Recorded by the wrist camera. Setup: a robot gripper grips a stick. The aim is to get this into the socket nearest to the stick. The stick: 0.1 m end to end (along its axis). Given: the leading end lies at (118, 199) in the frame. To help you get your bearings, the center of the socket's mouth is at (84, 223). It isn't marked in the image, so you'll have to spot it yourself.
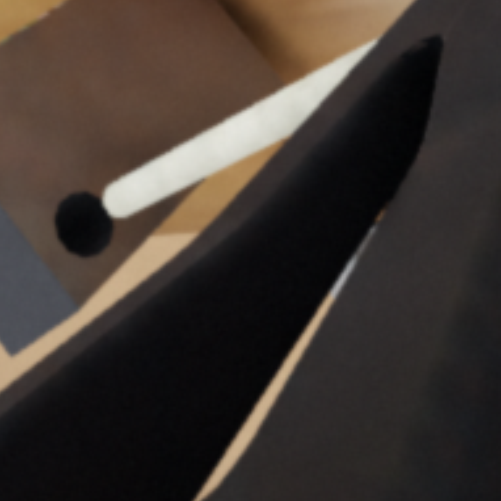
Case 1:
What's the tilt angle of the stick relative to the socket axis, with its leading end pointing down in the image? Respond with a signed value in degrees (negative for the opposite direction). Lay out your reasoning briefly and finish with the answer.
Leading end at (118, 199)
30 mm back along its center line: (243, 134)
If it were straight, that would be at (237, 105)
The difference has a component of 25.8 px down in the image
At about 8.54 px/mm, that's 25.8 / 8.54 = 3.0 mm
Its tail end leans asin(3.0 / 30) = 6° that way, so its leading end points up in the image
Final answer: -6

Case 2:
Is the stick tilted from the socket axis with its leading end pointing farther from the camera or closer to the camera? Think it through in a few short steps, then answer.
If it were straight, the stick would be seen about 35° from end-on
It's seen about 32° from end-on
Its tail end leans 35 - 32 = 3° closer to the camera, so its leading end points farther from the camera
Final answer: farther

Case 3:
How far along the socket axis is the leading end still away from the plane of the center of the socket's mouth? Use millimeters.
9.5 mm

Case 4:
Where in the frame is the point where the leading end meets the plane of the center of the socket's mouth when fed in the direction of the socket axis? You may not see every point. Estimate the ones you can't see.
(86, 225)

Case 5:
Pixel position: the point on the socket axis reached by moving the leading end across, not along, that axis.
(116, 198)
